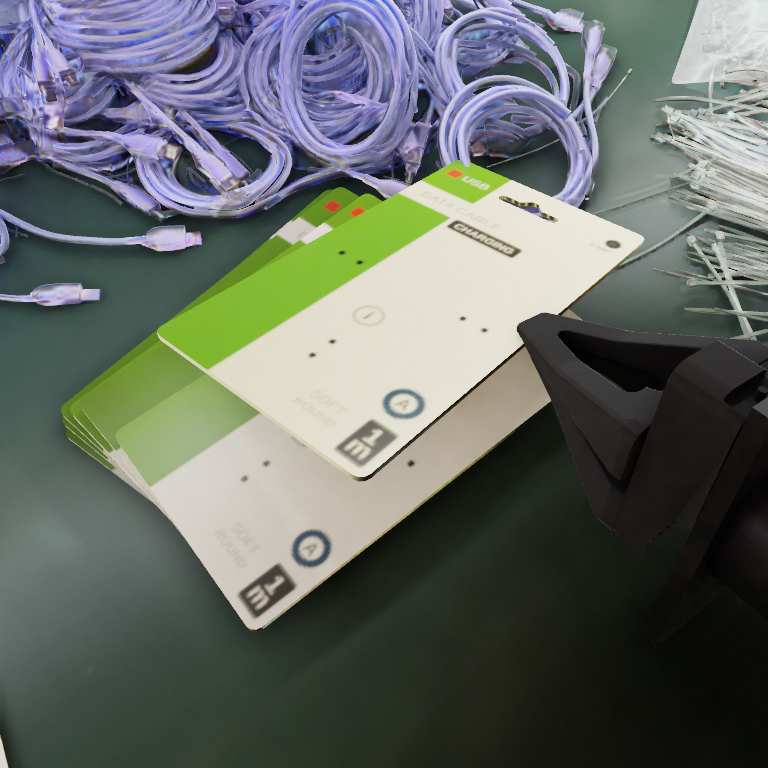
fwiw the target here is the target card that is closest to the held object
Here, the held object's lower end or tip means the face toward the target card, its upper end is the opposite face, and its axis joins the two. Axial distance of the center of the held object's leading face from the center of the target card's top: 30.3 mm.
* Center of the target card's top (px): (371, 388)
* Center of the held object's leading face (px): (423, 283)
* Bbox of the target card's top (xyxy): [107, 214, 621, 635]
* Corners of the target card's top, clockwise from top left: (107, 433), (455, 214), (621, 346), (252, 635)
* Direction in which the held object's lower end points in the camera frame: [-0.04, 0.73, 0.68]
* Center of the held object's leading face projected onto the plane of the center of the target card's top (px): (422, 330)
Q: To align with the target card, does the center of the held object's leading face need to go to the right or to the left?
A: Left
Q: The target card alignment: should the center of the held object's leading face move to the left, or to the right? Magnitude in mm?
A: Left, 21.3 mm
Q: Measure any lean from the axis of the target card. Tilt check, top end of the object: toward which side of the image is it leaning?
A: Right
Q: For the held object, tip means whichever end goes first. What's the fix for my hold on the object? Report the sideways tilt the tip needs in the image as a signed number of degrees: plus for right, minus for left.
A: 3°
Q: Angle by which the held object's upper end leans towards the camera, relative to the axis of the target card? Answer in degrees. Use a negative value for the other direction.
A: -14
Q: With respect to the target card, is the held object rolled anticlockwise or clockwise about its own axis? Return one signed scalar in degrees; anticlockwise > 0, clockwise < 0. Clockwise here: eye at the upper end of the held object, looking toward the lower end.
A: 10
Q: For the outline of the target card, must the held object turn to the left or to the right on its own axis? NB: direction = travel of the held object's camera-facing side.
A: Left
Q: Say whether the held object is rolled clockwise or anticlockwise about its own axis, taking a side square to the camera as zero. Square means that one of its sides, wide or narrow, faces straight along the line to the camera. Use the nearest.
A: Clockwise
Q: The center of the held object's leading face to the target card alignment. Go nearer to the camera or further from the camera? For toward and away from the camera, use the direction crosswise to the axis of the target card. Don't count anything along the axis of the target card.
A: Nearer
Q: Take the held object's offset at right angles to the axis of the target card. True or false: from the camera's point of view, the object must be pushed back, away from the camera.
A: False
